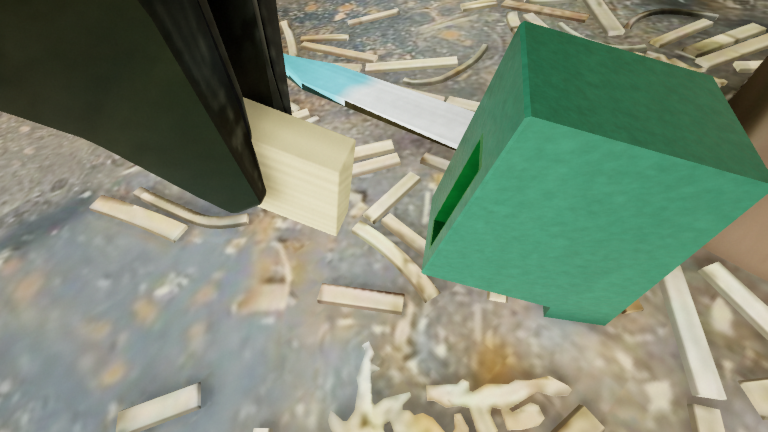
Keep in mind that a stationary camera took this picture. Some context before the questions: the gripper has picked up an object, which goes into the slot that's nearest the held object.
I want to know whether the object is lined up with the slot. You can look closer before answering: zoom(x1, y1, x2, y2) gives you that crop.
zoom(250, 40, 570, 360)
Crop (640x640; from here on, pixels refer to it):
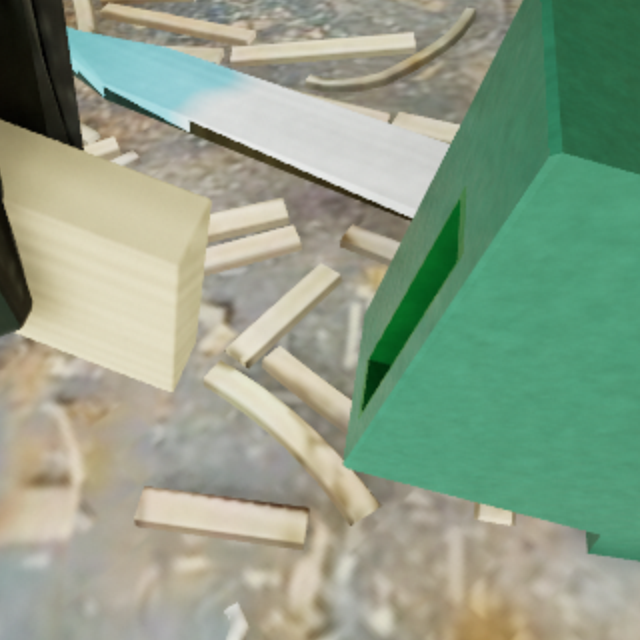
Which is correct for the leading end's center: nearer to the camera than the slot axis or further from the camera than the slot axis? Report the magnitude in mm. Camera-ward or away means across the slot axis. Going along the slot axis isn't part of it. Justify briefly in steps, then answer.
Leading end at x=189, y=311, slot at x=404, y=319
Gap along the axis ≈ 23.5 mm
Pushed straight in, it lands at x=401, y=368
Its miss has a component of 9.9 px nearer to the camera
Scale that way ≈ 2.02 px/mm
Offset = 9.9 / 2.02 = 4.9 mm
So: nearer, 4.9 mm
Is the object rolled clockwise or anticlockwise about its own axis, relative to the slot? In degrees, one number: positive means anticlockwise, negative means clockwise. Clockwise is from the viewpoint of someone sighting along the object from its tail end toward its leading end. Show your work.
Across its leading end, its midline runs from x=175, y=343 to x=203, y=282
Matched to the slot, that would run from x=175, y=340 to x=203, y=285
So it's rolled about 8° clockwise
So: -8
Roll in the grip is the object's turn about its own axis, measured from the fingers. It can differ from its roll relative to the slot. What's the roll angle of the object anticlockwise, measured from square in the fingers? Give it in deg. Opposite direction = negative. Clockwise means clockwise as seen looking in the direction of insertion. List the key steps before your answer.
Across its leading end, its midline runs from x=175, y=343 to x=203, y=282
Square in the fingers, that would run from x=175, y=341 to x=203, y=284
So it's rolled about 7° clockwise
So: -7
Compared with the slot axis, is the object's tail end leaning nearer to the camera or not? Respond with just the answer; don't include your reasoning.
no
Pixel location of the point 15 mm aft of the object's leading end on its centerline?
x=58, y=262
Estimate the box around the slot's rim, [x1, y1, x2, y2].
[361, 196, 460, 413]
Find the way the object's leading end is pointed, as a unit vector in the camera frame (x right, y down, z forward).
[0.93, 0.36, -0.01]
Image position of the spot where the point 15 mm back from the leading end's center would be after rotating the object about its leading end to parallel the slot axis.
x=52, y=275
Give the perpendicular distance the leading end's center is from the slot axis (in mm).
7.3 mm
